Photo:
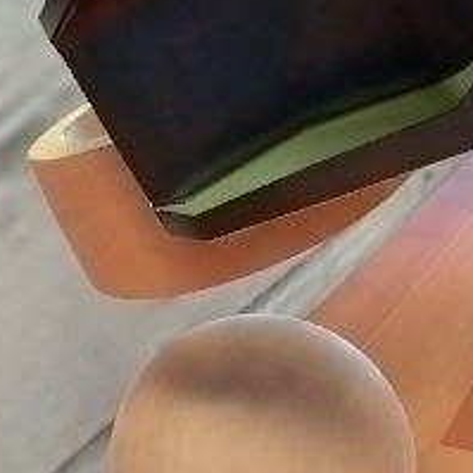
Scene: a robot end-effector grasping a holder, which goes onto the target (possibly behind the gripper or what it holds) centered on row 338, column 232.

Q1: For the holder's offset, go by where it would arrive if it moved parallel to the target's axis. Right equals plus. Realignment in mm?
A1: -4.9 mm

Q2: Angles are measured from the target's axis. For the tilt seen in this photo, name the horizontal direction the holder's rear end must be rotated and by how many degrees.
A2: Right, 13.4°

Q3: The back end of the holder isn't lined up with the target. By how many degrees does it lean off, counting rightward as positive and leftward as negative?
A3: -13.4°

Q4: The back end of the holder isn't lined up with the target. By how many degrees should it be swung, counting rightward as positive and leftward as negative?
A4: +13.4°

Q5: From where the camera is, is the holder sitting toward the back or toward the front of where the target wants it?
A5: back
